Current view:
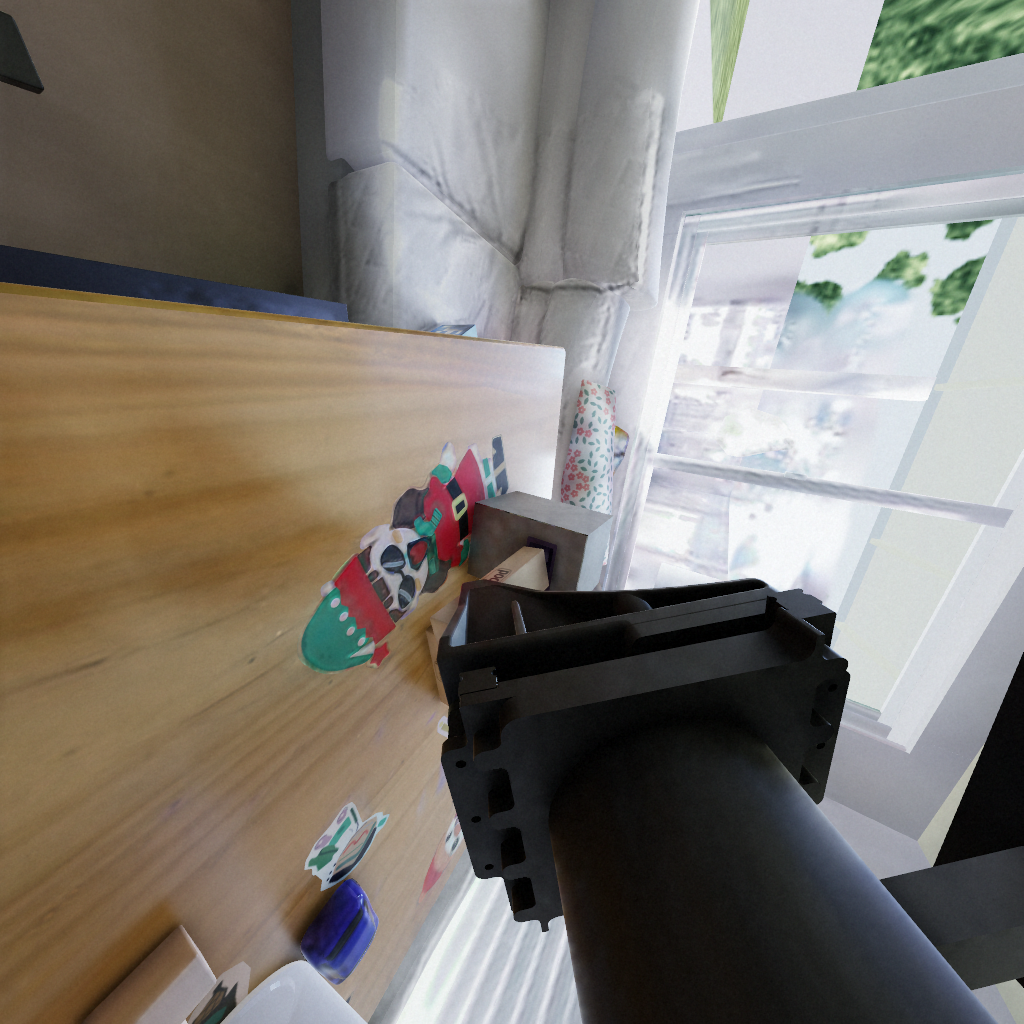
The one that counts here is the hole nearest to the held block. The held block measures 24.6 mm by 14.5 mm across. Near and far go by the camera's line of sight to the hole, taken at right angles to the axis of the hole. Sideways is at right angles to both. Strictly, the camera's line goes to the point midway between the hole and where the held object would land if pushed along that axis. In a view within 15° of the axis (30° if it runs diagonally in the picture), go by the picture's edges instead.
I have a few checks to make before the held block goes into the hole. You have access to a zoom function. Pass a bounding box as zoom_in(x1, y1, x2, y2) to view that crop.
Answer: zoom_in(480, 520, 580, 620)
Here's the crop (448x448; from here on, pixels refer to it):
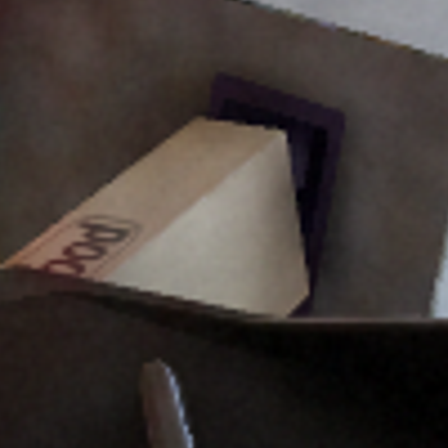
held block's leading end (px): [254, 204]
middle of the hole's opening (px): [261, 200]
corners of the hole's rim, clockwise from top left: [223, 95], [329, 130], [298, 305], [196, 266]
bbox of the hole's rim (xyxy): [196, 95, 329, 305]
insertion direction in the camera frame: [0.49, -0.18, 0.85]
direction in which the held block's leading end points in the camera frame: [0.58, -0.35, 0.73]
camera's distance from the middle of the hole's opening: 21.8 cm
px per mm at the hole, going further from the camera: 6.2
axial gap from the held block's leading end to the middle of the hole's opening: 5.3 mm
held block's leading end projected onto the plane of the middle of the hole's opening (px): [270, 192]

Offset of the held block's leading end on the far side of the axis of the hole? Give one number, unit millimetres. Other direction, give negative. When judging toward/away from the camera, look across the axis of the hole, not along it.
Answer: -2.0

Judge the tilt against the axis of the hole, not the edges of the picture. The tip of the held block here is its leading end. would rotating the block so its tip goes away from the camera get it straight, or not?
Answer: yes

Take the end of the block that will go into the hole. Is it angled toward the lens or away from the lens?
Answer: Toward the lens

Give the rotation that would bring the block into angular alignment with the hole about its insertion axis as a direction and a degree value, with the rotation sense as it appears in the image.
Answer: clockwise 13 deg

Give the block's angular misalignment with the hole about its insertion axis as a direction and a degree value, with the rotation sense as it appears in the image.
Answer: anticlockwise 13 deg

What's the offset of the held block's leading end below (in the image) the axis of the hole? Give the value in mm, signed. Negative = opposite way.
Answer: -0.1

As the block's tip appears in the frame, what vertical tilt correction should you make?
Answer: Tip tilted down

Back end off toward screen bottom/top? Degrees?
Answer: Toward screen bottom, 4°
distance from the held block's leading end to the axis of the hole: 2.0 mm
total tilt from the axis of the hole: 13°
